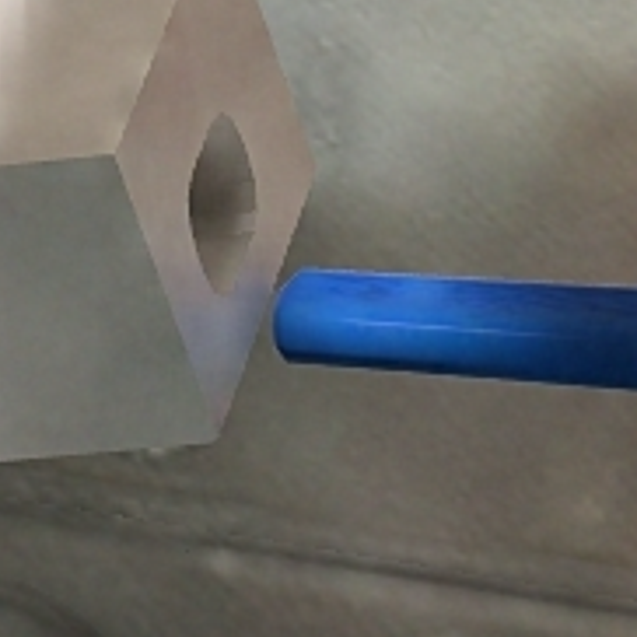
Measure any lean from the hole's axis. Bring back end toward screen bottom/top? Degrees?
Toward screen top, 9°
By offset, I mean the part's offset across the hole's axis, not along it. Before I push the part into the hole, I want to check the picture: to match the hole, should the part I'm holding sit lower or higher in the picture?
higher
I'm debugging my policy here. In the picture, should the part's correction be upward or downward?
Upward
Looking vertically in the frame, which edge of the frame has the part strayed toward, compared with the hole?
The bottom edge
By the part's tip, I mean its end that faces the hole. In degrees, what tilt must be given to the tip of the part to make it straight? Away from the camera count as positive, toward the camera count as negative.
+7°
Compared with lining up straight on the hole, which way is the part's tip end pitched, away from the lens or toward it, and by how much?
Toward the lens, 7°
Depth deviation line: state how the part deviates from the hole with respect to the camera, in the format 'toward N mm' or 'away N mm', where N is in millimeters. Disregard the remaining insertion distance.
away 9 mm
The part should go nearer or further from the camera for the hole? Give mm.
Nearer, 9 mm.
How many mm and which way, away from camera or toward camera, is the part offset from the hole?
9 mm away from the camera.
